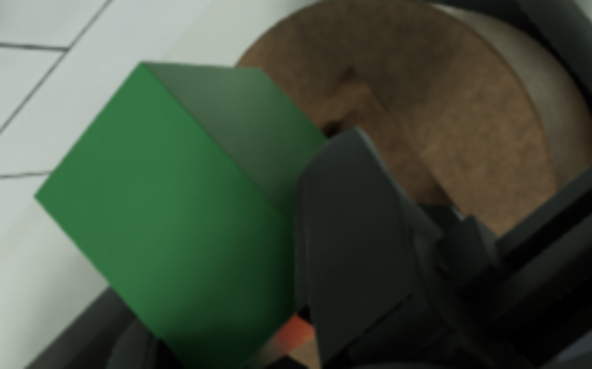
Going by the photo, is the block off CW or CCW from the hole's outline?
It's off 6° CCW.

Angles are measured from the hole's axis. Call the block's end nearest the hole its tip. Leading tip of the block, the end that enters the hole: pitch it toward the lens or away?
Toward the lens

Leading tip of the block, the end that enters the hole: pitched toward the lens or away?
Away

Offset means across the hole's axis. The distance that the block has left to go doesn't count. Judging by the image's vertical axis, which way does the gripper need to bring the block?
Down

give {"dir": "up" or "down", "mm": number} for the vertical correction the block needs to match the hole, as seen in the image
{"dir": "down", "mm": 1.2}

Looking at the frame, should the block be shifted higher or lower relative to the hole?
Lower

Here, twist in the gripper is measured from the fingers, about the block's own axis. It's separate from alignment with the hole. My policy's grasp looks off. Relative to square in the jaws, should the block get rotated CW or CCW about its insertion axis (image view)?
CW
